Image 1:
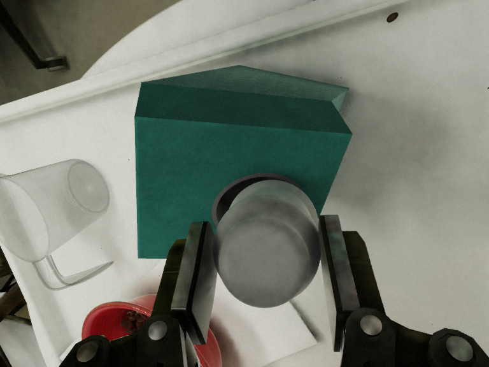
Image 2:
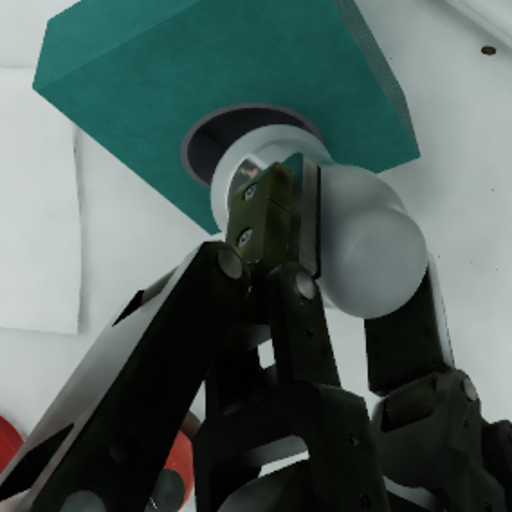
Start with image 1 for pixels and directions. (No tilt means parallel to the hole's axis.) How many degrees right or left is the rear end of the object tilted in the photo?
5° left.
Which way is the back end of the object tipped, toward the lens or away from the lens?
Toward the lens
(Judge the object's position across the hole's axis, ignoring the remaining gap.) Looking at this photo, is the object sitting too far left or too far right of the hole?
It's sitting too far right.
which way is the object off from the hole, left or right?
right
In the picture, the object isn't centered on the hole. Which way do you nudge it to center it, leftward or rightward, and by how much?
Leftward, 4.6 mm
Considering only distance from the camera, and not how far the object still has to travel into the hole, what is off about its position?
It is too close to the camera
